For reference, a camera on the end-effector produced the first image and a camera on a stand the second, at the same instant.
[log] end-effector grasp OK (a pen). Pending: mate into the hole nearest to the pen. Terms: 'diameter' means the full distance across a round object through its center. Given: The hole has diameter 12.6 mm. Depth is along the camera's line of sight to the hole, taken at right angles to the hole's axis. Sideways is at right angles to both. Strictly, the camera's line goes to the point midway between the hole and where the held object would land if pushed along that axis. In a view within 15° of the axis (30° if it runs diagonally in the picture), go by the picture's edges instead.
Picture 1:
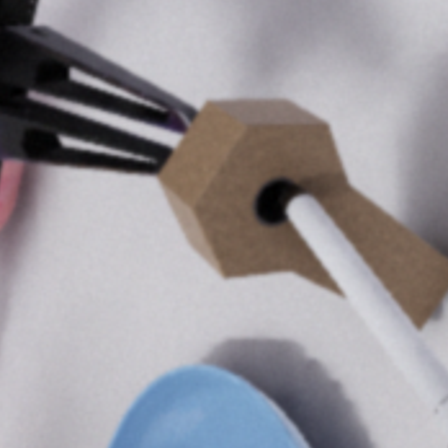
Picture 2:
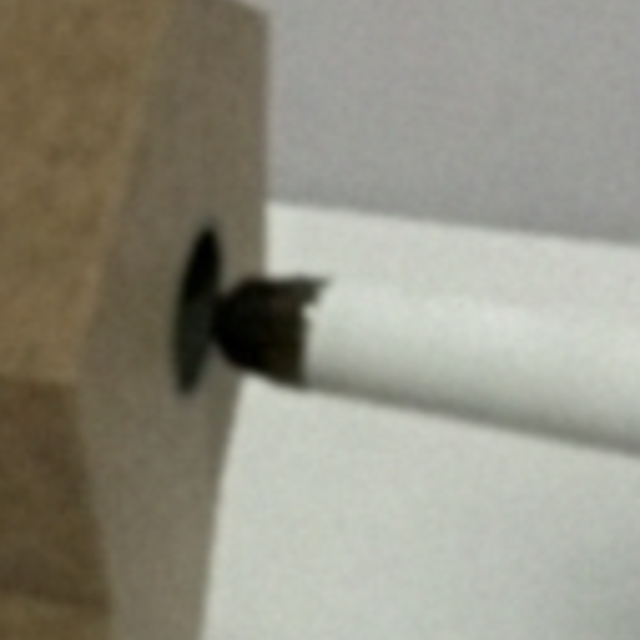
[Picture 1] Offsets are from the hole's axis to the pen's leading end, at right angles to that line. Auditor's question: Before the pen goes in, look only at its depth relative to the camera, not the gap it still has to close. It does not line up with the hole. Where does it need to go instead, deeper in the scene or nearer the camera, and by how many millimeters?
Nearer the camera, 0.8 mm
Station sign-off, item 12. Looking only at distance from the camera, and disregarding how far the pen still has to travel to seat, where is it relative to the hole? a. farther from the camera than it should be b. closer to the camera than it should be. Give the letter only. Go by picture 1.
a
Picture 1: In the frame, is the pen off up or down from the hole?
up
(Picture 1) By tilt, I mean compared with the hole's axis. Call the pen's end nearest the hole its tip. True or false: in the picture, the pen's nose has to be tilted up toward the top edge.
False
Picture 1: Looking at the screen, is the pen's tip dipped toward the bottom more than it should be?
No
